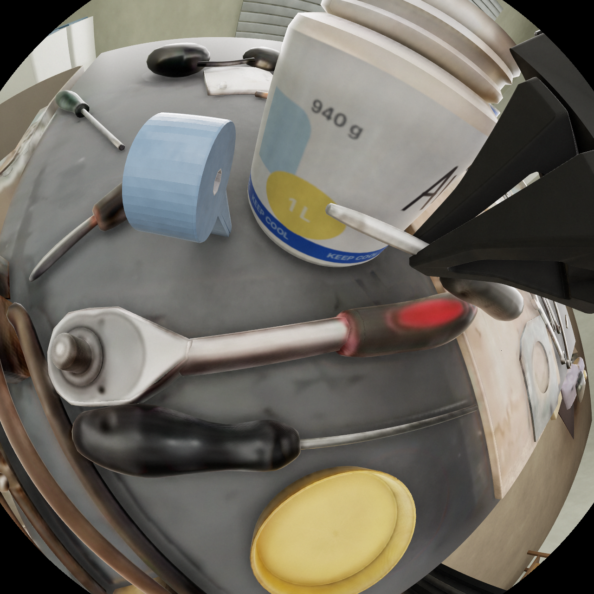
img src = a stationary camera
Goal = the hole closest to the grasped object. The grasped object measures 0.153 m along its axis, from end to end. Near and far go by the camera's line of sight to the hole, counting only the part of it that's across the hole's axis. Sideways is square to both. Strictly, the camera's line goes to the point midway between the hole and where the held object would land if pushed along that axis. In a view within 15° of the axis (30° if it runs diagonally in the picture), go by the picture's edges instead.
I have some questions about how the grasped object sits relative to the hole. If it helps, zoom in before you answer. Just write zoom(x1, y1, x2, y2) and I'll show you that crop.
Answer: zoom(180, 30, 440, 290)
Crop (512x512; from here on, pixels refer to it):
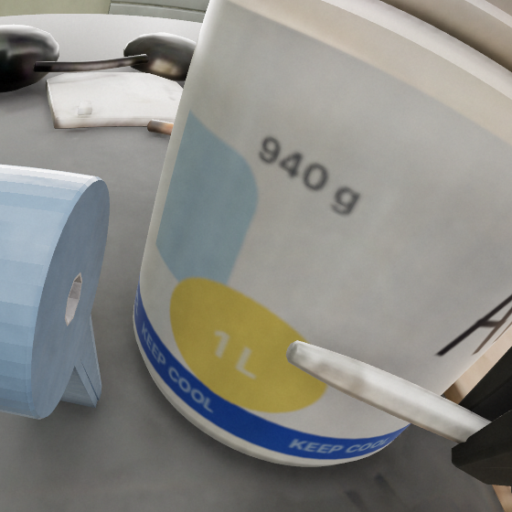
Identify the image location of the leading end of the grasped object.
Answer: [290, 350]
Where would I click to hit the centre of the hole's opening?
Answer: [73, 299]
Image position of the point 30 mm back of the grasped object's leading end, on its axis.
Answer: [429, 413]
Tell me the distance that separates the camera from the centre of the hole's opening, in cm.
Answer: 8.0 cm
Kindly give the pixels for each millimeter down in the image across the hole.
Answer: 6.3
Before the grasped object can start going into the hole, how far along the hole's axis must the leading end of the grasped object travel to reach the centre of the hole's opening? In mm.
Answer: 34.6 mm
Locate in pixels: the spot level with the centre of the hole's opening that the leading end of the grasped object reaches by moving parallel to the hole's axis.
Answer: [71, 295]
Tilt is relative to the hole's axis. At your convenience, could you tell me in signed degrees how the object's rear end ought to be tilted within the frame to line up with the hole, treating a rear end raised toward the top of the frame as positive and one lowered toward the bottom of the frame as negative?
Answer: +5°
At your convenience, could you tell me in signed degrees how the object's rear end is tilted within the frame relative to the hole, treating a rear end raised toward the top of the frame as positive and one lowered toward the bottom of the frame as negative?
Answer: -5°
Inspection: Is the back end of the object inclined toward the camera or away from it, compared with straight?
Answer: The back end is inclined 8° away from the camera.
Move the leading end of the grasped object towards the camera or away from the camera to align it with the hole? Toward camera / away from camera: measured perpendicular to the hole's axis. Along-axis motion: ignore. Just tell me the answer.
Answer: away
